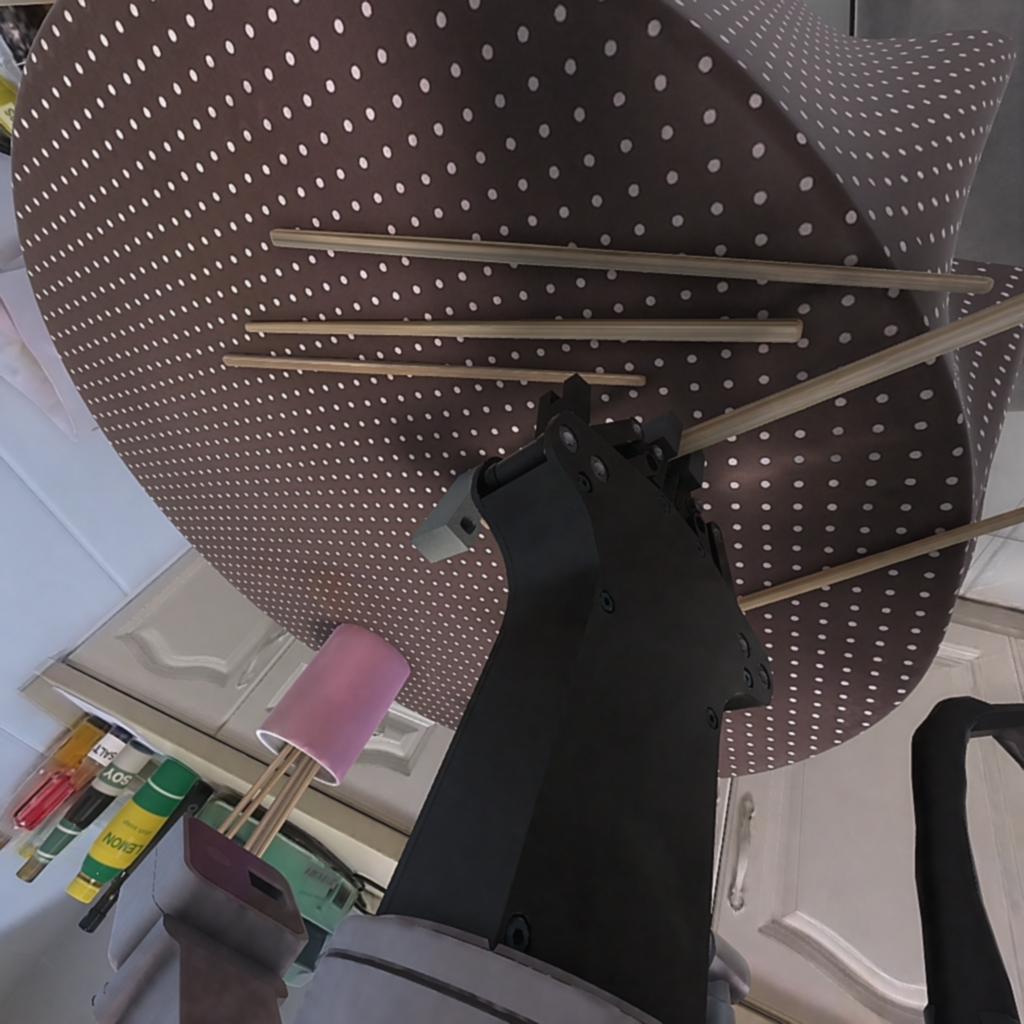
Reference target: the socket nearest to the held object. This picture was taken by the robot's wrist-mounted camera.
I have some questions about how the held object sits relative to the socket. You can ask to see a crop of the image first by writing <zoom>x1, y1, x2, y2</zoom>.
<zoom>440, 470, 540, 570</zoom>
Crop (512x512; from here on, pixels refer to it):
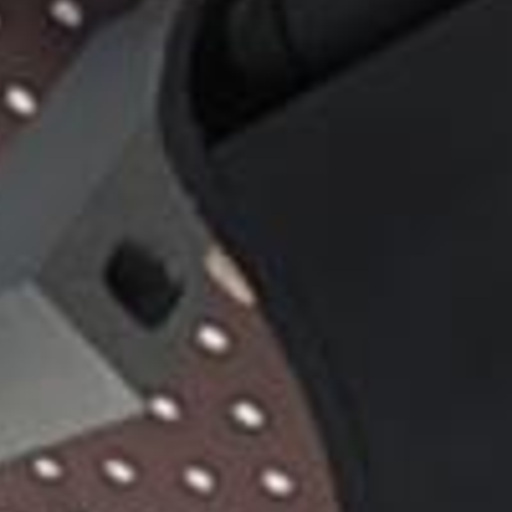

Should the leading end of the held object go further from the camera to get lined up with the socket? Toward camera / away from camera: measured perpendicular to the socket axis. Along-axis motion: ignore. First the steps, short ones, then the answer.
Leading end at (233, 264), socket at (144, 279)
Gap along the axis ≈ 13.9 mm
Pushed straight in, it lands at (136, 302)
Its miss has a component of 16.2 px nearer to the camera
Scale that way ≈ 8.13 px/mm
Offset = 16.2 / 8.13 = 2.0 mm
Answer: yes

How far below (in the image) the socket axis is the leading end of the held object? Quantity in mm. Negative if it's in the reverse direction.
1.7
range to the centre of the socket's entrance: 25.8 cm
